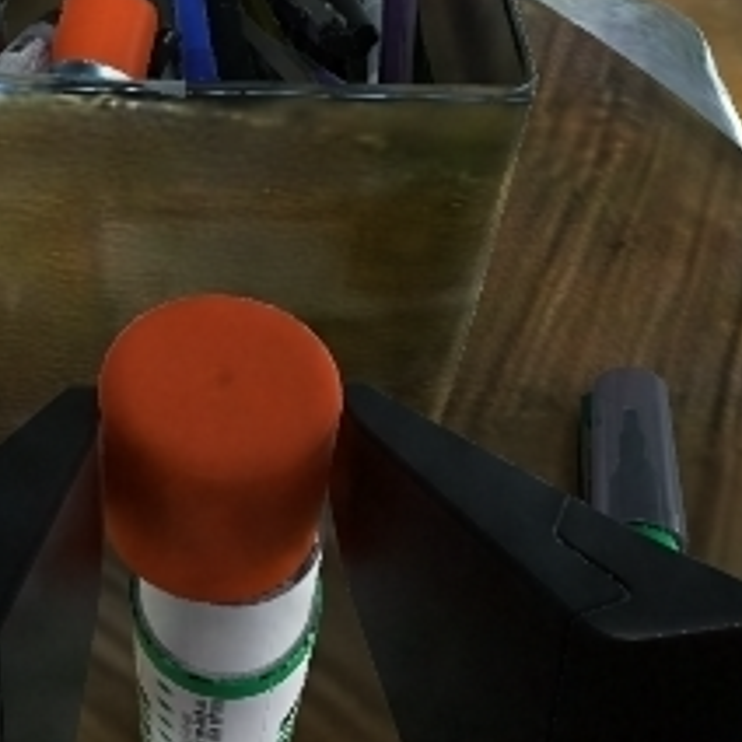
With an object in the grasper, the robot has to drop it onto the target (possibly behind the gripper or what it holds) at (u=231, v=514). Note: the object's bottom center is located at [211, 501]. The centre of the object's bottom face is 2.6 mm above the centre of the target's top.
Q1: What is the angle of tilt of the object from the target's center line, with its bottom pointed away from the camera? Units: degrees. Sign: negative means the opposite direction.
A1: -3

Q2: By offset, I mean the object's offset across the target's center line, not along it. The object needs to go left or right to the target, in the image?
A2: Right

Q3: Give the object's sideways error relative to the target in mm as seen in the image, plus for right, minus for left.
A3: -2.5 mm
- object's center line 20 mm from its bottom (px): [219, 395]
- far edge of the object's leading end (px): [217, 415]
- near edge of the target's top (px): [226, 607]
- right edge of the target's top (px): [326, 522]
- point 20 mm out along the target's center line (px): [238, 420]
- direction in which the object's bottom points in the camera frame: [-0.02, 0.75, 0.67]
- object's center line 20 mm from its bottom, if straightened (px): [215, 404]
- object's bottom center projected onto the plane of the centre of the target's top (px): [210, 512]
